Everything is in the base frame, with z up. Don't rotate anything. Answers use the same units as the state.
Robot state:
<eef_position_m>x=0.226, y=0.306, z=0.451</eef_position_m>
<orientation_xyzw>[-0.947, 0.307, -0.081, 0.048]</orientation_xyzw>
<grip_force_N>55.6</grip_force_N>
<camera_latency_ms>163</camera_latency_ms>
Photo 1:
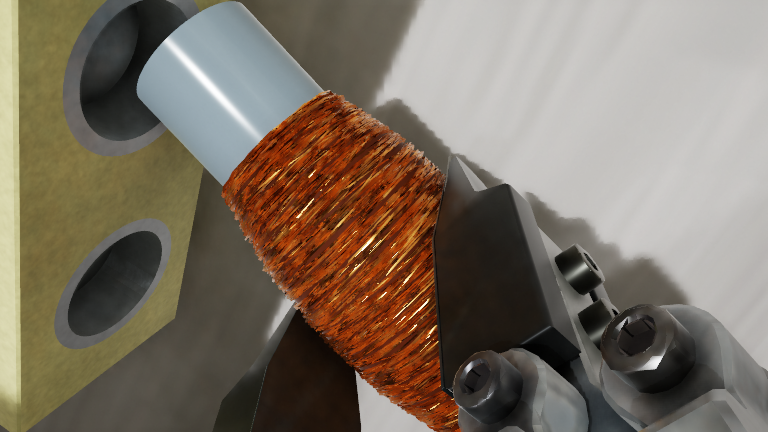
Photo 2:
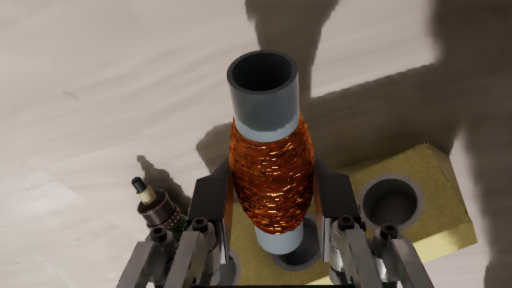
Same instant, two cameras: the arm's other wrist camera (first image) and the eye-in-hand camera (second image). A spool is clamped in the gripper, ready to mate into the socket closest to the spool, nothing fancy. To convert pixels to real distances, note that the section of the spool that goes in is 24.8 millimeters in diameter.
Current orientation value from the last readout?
[-0.947, 0.307, -0.081, 0.048]
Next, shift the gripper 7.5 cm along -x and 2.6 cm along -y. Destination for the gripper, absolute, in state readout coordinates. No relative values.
x=0.151, y=0.280, z=0.451
